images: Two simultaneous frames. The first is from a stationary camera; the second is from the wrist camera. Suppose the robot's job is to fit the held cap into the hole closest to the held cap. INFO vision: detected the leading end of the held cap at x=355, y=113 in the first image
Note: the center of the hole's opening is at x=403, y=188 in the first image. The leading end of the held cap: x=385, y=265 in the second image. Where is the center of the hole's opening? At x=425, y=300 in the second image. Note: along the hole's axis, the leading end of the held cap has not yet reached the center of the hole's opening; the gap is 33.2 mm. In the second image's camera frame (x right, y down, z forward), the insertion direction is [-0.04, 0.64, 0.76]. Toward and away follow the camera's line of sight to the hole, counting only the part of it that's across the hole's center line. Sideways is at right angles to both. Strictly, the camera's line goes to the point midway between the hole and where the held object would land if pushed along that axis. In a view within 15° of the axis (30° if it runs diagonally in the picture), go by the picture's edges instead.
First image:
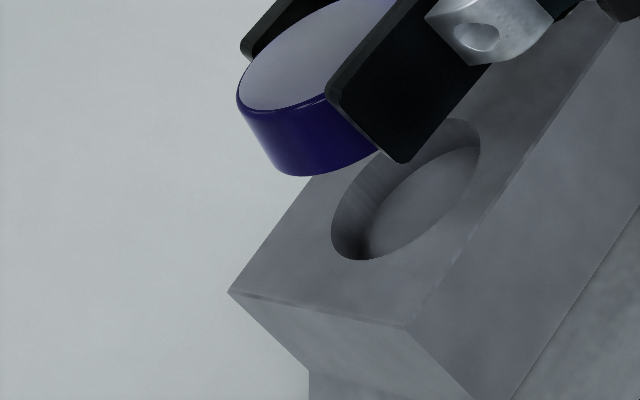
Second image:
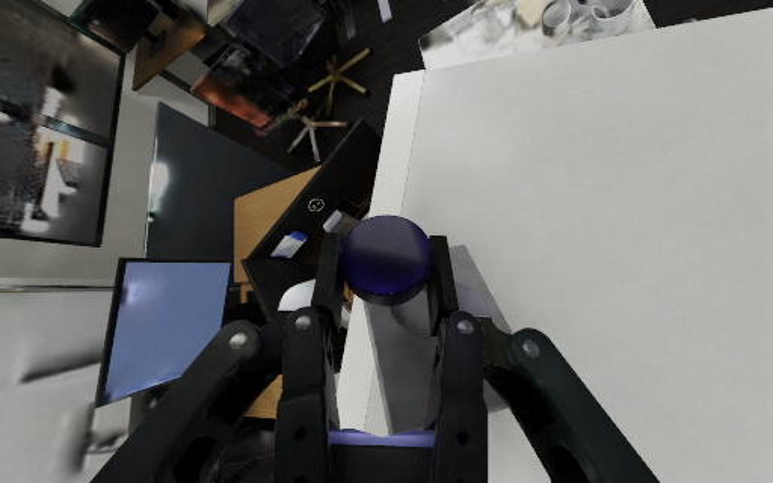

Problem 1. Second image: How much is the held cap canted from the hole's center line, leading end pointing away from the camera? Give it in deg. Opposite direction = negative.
10
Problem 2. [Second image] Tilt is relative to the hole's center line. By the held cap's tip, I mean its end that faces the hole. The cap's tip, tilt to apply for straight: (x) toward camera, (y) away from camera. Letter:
x
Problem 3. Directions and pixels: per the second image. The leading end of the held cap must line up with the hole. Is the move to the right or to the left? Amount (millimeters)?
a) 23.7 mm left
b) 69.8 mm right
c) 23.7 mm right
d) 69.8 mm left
c
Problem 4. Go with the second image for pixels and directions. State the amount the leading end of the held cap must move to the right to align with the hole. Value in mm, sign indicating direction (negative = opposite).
23.7
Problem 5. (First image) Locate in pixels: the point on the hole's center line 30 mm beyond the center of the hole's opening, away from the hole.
x=320, y=99
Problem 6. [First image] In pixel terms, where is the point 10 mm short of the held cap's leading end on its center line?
x=331, y=75
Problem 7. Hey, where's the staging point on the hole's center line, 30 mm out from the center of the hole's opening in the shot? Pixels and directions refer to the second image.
x=434, y=271
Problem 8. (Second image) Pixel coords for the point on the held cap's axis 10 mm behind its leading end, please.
x=386, y=256
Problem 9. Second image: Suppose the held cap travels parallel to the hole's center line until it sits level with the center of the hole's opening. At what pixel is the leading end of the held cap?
x=383, y=298
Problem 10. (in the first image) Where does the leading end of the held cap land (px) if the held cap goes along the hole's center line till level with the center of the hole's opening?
x=451, y=216
